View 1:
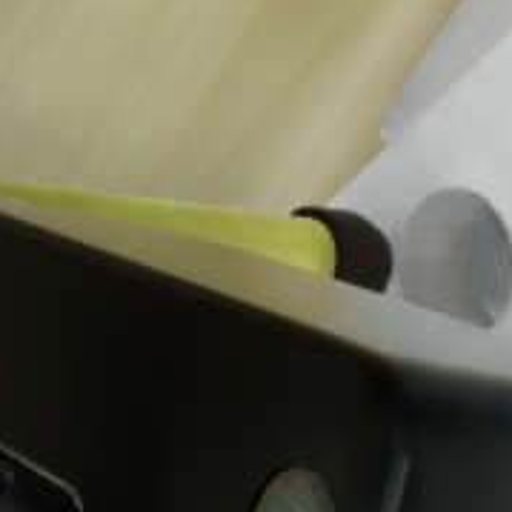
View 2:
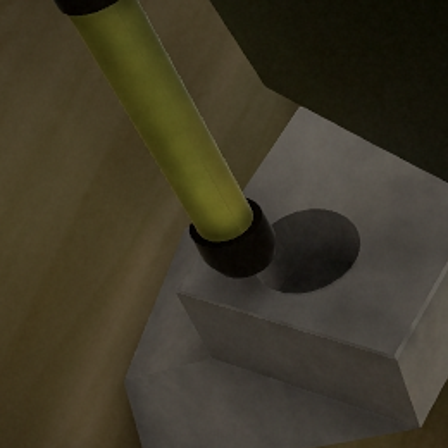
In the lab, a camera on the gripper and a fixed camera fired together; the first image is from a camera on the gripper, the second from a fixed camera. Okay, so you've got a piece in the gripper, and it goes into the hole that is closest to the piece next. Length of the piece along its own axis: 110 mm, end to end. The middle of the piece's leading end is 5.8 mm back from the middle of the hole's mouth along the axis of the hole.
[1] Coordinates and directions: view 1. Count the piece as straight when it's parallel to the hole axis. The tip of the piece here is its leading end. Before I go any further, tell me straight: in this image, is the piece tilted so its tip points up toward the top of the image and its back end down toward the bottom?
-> No
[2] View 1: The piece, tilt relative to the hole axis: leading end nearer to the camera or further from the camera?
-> Further
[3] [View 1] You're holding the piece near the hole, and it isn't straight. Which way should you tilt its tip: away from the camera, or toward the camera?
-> toward
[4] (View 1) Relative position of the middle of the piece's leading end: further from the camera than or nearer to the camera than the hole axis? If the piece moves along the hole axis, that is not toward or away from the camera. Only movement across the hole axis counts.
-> Further
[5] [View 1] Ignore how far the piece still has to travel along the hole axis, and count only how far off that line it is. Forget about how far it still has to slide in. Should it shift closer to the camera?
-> Yes
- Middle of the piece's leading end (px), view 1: (360, 264)
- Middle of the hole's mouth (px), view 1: (455, 264)
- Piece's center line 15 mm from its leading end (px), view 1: (270, 249)
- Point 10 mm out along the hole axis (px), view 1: (397, 265)
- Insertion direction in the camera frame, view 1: [0.64, -0.01, 0.77]
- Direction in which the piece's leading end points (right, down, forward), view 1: [0.60, 0.10, 0.79]
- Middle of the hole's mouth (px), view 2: (305, 250)
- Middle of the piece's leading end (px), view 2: (244, 257)
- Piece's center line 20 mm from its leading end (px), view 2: (204, 163)
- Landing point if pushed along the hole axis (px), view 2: (255, 279)
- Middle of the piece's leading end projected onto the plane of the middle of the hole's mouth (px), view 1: (394, 263)
